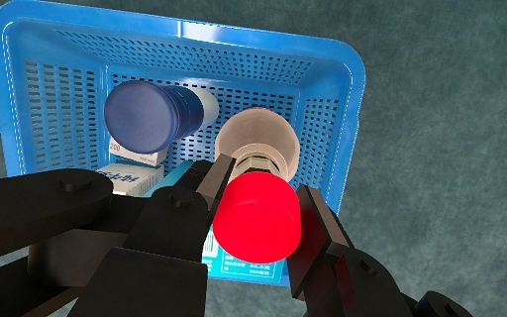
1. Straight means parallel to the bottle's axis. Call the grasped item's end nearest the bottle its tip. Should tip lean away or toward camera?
away
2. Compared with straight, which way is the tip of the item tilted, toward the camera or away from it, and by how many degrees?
Toward the camera, 12.8°
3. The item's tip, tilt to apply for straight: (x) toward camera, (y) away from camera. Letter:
y
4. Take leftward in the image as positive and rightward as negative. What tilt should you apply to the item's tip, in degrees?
6.5°
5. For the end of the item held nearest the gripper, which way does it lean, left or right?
left
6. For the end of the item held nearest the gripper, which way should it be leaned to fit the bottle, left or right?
right
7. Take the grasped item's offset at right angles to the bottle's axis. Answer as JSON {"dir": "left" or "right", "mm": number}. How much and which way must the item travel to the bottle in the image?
{"dir": "left", "mm": 1.4}
